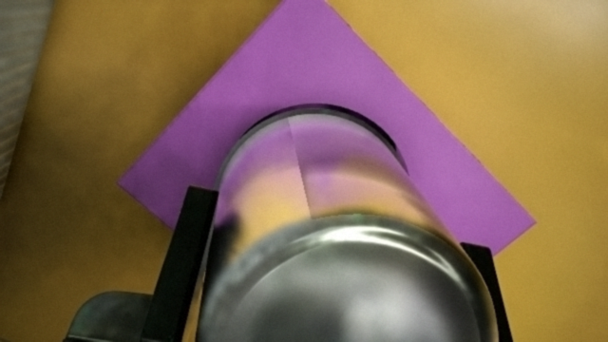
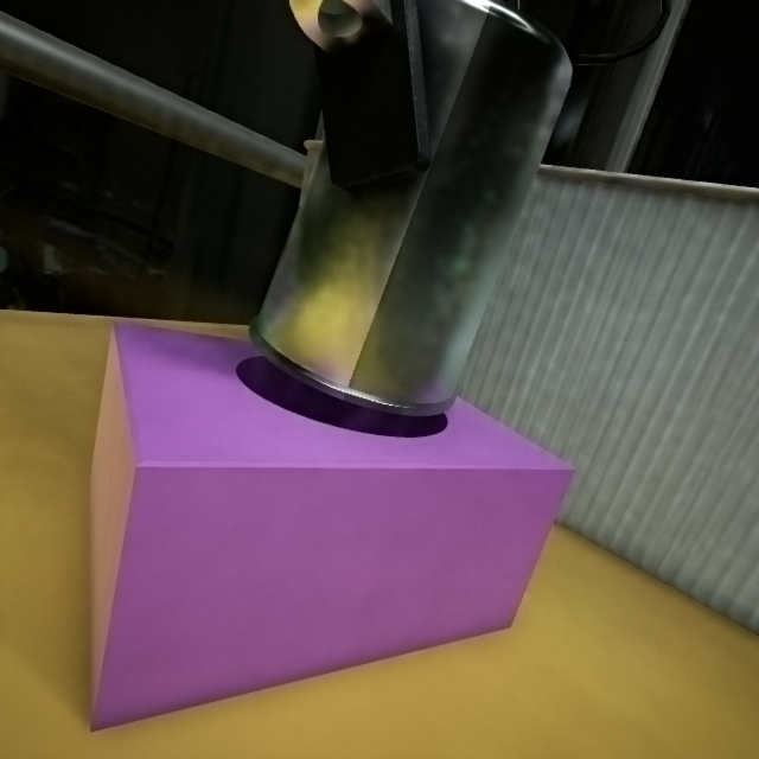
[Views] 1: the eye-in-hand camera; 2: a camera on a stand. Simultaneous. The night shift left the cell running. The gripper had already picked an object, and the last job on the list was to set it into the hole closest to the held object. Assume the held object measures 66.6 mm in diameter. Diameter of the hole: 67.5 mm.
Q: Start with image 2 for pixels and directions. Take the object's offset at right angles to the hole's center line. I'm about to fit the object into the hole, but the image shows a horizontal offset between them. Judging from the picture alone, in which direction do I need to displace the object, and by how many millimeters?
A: Left, 0.6 mm.
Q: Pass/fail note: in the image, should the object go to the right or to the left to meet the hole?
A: To the left
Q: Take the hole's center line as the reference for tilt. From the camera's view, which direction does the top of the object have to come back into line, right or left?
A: Left
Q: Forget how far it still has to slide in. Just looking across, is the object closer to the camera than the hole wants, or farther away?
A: farther away
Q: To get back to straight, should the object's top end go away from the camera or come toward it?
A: Away
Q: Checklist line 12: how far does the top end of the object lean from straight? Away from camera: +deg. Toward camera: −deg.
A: -6.5°
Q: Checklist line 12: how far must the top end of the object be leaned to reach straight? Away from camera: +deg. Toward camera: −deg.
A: 6.5°
